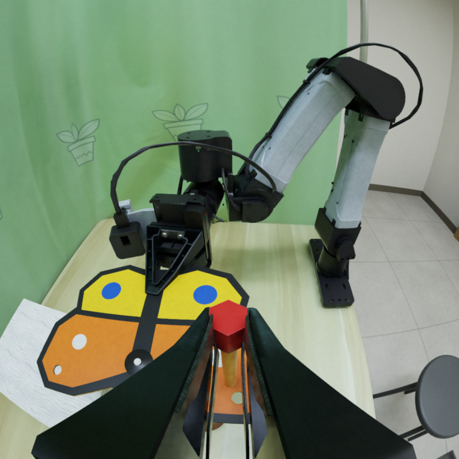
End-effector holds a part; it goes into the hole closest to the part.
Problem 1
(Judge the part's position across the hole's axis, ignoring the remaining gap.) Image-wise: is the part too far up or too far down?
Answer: Too far up
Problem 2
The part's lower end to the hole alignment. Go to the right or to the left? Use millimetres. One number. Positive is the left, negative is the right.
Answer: -5.5
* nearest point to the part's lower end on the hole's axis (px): [238, 394]
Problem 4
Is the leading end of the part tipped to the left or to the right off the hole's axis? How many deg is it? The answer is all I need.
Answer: 1° left
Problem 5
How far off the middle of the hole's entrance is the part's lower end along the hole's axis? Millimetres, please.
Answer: Unclear from nearly end-on: probably 0 to 17 mm. A side view would settle it.
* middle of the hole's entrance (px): [238, 397]
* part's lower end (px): [230, 382]
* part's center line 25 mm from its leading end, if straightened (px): [229, 372]
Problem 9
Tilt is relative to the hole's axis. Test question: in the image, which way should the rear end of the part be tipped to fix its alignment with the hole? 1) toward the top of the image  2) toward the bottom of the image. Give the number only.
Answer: 2
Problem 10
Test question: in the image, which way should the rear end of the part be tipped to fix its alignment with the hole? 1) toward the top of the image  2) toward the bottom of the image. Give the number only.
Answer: 2
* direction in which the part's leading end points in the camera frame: [0.01, 0.83, 0.56]
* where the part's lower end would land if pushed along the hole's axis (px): [230, 386]
